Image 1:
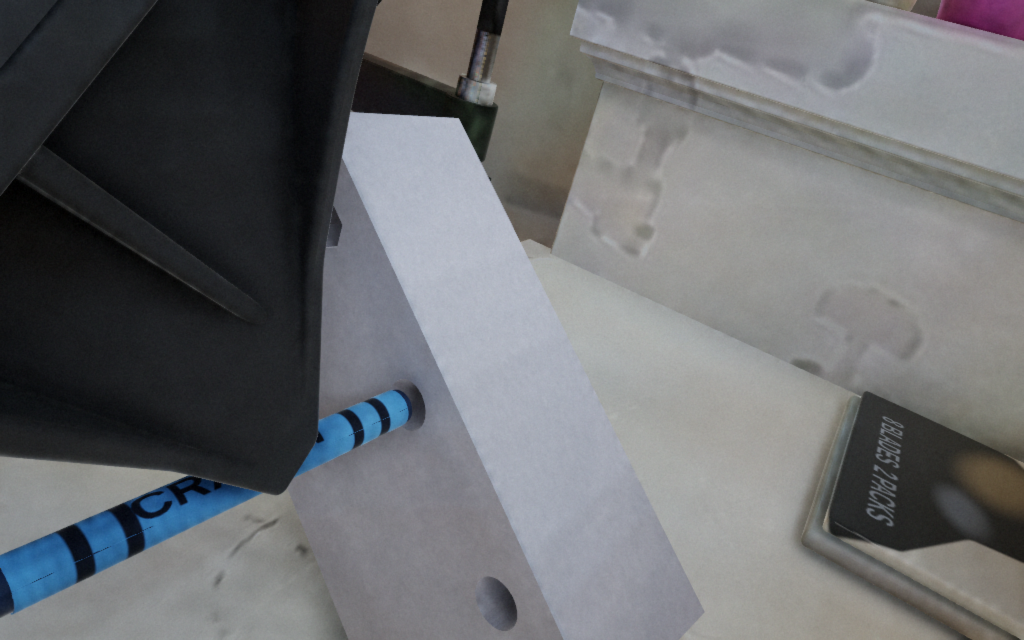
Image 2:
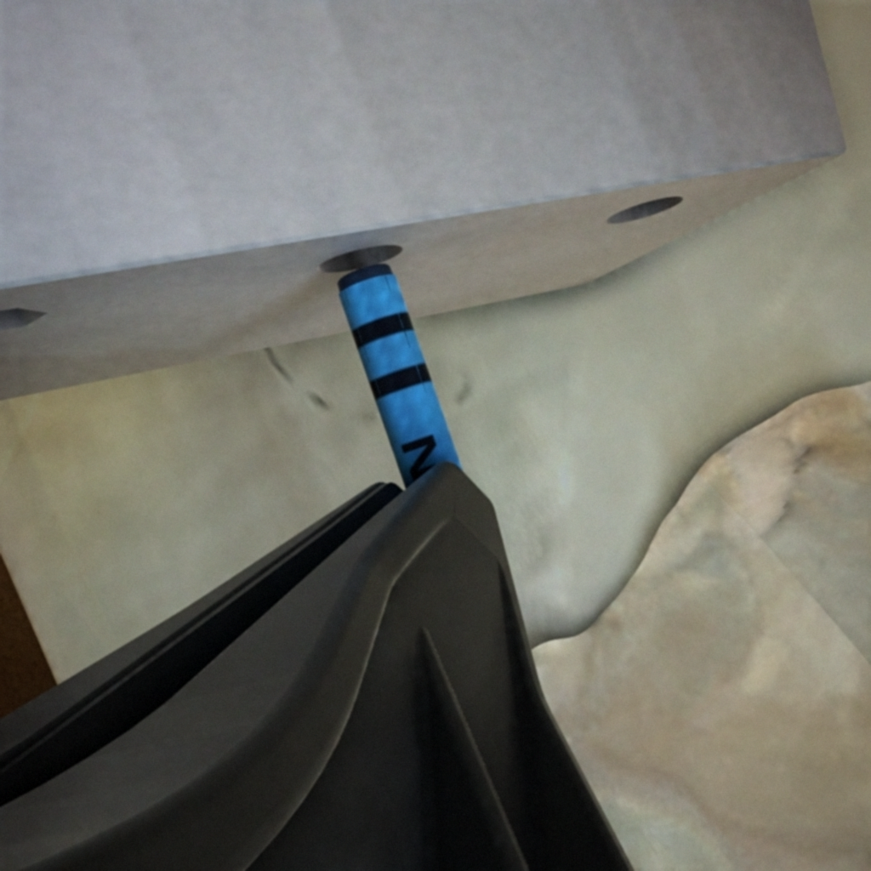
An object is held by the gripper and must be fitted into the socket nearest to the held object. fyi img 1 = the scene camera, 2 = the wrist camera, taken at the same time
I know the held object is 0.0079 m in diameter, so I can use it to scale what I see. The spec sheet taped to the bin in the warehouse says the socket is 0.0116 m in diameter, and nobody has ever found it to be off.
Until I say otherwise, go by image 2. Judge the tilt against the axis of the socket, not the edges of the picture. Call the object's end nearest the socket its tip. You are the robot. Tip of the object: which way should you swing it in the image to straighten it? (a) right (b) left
a
